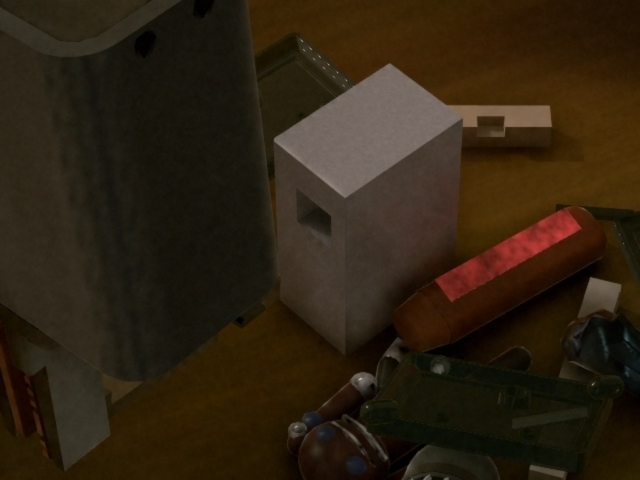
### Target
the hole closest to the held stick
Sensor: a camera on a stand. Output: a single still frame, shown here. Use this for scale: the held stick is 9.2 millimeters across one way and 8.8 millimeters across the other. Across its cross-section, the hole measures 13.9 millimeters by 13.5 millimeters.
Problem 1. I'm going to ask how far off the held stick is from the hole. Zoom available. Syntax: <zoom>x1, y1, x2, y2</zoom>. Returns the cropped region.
<zoom>220, 160, 390, 330</zoom>
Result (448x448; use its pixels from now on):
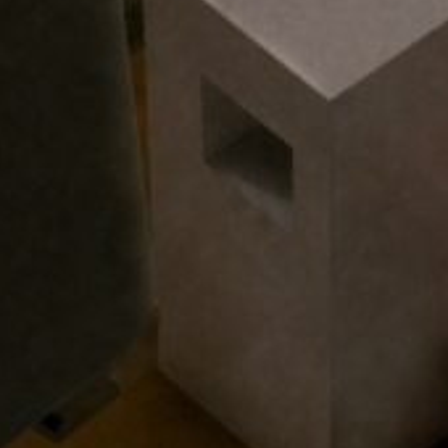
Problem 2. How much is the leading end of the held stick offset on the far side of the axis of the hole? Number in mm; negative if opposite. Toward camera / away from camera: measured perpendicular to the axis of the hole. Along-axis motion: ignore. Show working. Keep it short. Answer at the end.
Leading end at (125, 312), hole at (247, 154)
Gap along the axis ≈ 20.1 mm
Pushed straight in, it lands at (272, 211)
Its miss has a component of 11.5 px farther from the camera
Scale that way ≈ 4.27 px/mm
Offset = 11.5 / 4.27 = 2.7 mm
Answer: +2.7
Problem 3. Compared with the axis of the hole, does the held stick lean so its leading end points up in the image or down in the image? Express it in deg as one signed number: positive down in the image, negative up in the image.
0
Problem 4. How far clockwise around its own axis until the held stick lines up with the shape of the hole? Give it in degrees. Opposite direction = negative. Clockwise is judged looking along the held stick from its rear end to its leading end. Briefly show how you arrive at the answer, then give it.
Across its leading end, its midline runs from (91, 290) to (158, 334)
Matched to the hole, that would run from (92, 289) to (158, 335)
So it's rolled about 2° counterclockwise
Answer: +2
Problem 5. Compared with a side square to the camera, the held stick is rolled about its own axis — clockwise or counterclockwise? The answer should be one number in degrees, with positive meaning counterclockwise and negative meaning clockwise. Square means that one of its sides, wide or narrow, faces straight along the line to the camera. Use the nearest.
+36
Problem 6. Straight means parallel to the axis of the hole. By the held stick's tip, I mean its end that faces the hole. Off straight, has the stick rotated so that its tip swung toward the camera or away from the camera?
Away from the camera
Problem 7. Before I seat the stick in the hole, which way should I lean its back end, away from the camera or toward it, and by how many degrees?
Away from the camera, by 11 degrees.
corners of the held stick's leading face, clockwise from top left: (94, 258), (161, 301), (156, 366), (89, 322)
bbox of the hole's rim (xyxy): [200, 73, 293, 236]
